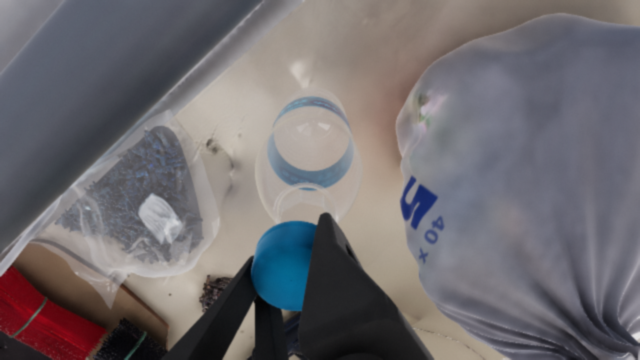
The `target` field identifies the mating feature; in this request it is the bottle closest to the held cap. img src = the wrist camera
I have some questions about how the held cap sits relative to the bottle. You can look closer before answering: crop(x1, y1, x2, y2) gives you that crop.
crop(230, 190, 380, 340)
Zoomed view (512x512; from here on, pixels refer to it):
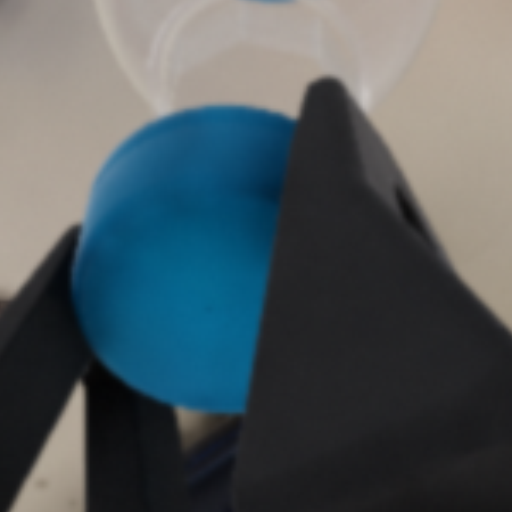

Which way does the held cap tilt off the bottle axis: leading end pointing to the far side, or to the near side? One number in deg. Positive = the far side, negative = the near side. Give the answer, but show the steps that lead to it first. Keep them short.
If it were straight, the held cap would be seen about 32° from end-on
It's seen about 38° from end-on
Its tail end leans 38 - 32 = 6° to the far side, so its leading end points to the near side
So: -6

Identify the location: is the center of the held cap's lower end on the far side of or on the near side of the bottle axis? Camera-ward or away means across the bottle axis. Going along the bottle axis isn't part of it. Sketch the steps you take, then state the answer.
Leading end at [230, 222], bottle at [256, 127]
Gap along the axis ≈ 19.2 mm
Pushed straight on, it lands at [238, 141]
Its miss has a component of 15.9 px to the far side
Scale that way ≈ 6.95 px/mm
Offset = 15.9 / 6.95 = 2.3 mm
So: far side

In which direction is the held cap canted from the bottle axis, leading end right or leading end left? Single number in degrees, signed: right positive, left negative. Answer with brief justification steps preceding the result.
Leading end at [230, 222]
10 mm back along its center line: [224, 280]
If it were straight, that would be at [225, 272]
The difference has a component of 0.3 px left
At about 9.29 px/mm, that's 0.3 / 9.29 = 0.0 mm
Its tail end leans asin(0.0 / 10) = 0° that way
So: 0
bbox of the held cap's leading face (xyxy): [88, 102, 373, 331]
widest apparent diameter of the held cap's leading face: 285 px
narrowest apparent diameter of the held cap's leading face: 227 px
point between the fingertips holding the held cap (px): [226, 186]
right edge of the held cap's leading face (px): [372, 233]
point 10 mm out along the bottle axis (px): [253, 166]
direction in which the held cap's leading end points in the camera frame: [0.01, -0.46, 0.89]
